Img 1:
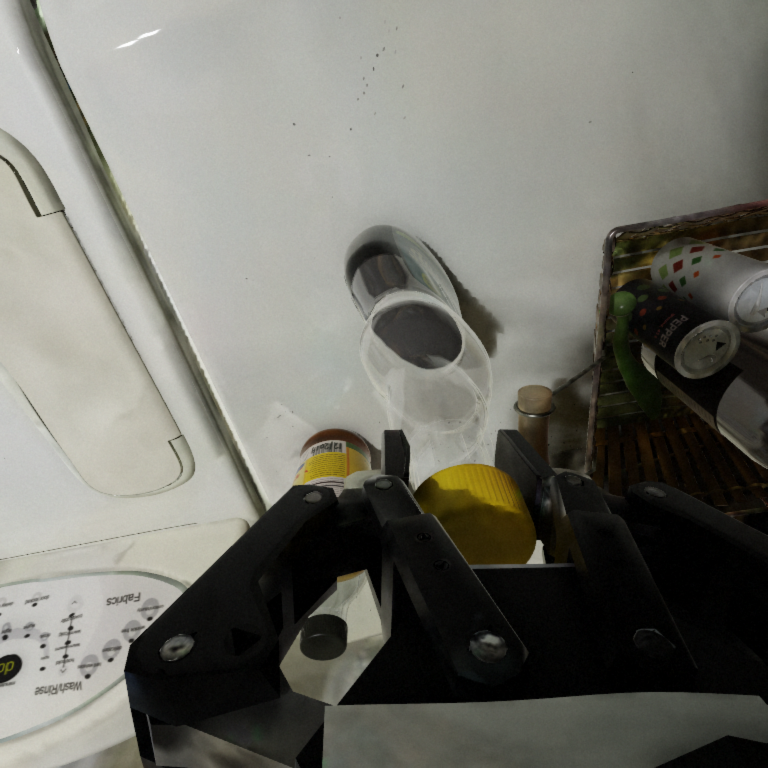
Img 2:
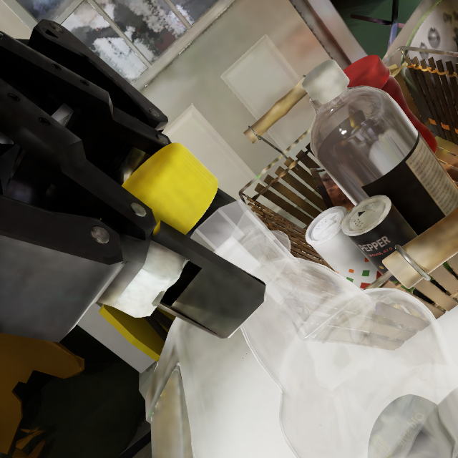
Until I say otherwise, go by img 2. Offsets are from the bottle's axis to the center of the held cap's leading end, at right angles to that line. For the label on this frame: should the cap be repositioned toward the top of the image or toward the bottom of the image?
Top

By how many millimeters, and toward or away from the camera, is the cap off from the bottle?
1 mm away from the camera.

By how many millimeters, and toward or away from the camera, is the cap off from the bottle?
1 mm away from the camera.
